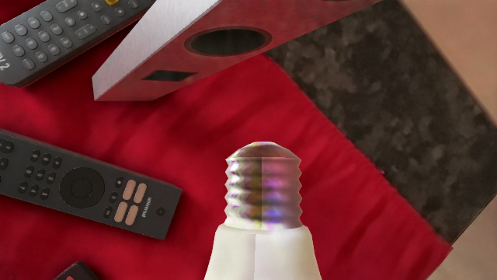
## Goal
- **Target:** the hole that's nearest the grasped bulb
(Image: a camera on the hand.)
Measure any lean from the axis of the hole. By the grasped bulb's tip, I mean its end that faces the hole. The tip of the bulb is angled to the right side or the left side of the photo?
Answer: It is angled to the right side.

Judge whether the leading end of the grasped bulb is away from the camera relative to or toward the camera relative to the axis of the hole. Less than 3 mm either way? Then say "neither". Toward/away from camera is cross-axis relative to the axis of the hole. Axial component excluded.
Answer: Toward

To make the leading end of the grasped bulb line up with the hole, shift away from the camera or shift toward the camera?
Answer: Away

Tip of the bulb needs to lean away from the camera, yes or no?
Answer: No

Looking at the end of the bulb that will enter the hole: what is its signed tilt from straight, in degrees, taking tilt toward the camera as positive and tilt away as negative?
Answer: -11°
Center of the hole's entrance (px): (228, 43)
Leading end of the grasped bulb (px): (263, 143)
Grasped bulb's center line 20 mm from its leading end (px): (263, 201)
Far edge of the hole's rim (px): (231, 54)
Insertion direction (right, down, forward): [-0.10, -0.99, -0.02]
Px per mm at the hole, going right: 2.6
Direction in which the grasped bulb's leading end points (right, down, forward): [0.01, -0.99, 0.16]
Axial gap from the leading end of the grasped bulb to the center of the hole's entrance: 38.8 mm
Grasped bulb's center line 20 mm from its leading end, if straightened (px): (268, 199)
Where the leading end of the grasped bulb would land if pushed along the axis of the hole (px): (252, 32)
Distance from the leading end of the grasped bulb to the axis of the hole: 12.7 mm
